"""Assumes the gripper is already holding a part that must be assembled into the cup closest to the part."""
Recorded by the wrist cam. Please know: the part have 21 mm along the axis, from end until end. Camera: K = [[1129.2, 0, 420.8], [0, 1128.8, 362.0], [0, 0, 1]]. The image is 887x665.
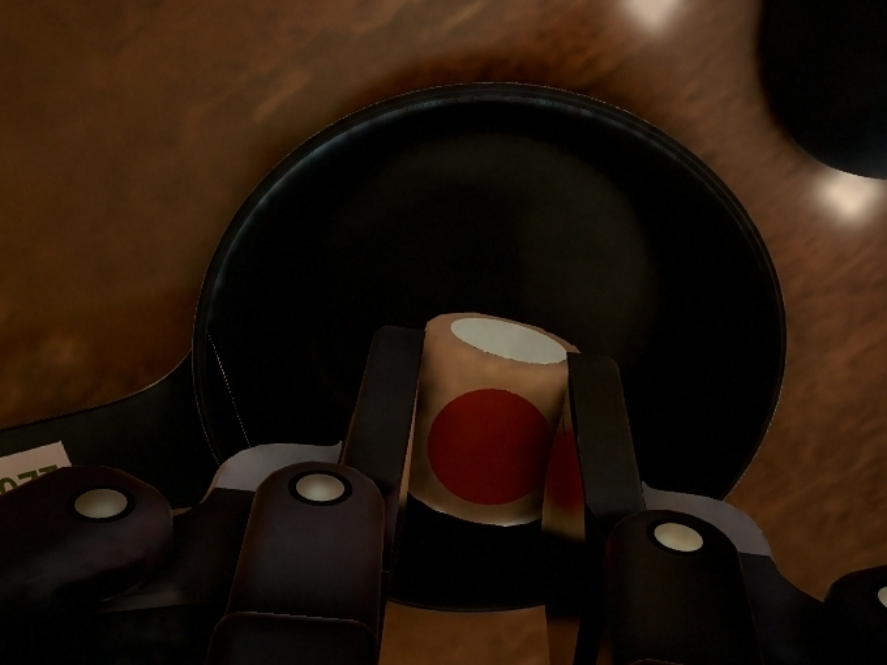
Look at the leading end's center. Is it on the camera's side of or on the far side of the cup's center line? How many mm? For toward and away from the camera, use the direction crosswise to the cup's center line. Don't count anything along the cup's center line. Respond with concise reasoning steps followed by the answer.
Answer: Leading end at x=488, y=387, cup at x=486, y=366
Gap along the axis ≈ 10.8 mm
Pushed straight in, it lands at x=487, y=362
Its miss has a component of 4.6 px towards the camera
Scale that way ≈ 6.5 px/mm
Offset = 4.6 / 6.5 = 0.7 mm
Answer: camera's side, 0.7 mm
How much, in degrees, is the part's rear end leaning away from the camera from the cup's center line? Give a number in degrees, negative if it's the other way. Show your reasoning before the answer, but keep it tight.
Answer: Leading end at x=488, y=387
20 mm back along its center line: x=490, y=442
If it were straight, that would be at x=491, y=443
The difference has a component of 1.1 px towards the camera
At about 7.72 px/mm, that's 1.1 / 7.72 = 0.1 mm
Its rear end leans asin(0.1 / 20) = 0° that way
Answer: 0
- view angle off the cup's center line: 19°
